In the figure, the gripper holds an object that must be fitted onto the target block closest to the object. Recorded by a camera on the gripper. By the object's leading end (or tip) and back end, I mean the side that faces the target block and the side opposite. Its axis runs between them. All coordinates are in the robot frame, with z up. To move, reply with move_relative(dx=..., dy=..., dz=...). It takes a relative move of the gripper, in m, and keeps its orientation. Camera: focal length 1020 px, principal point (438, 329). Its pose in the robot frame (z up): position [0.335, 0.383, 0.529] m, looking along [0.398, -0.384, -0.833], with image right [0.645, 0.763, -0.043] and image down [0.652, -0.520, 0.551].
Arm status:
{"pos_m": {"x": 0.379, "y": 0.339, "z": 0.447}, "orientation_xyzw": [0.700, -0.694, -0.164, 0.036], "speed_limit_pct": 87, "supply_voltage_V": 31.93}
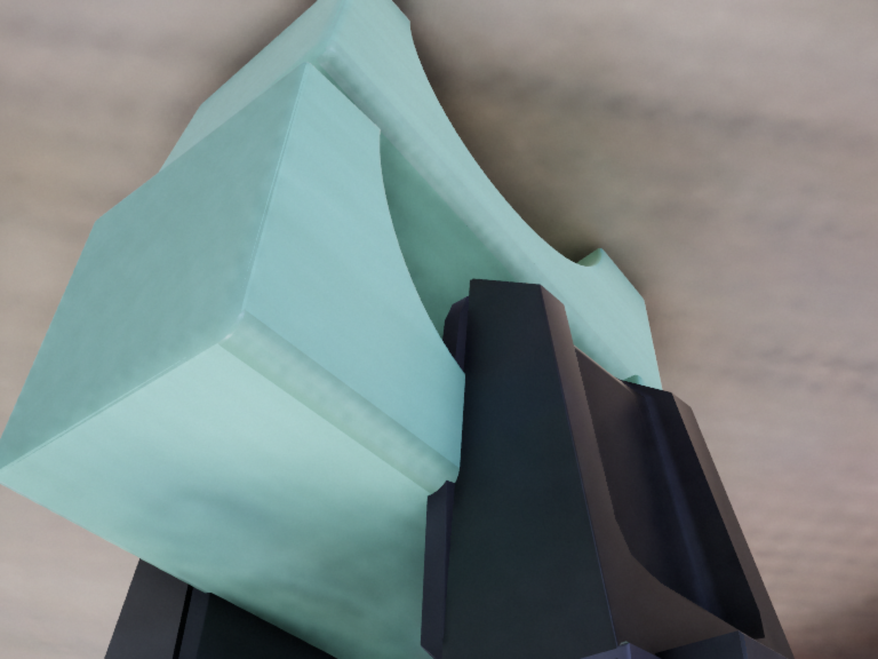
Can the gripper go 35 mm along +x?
move_relative(dx=0.035, dy=0.000, dz=0.000)
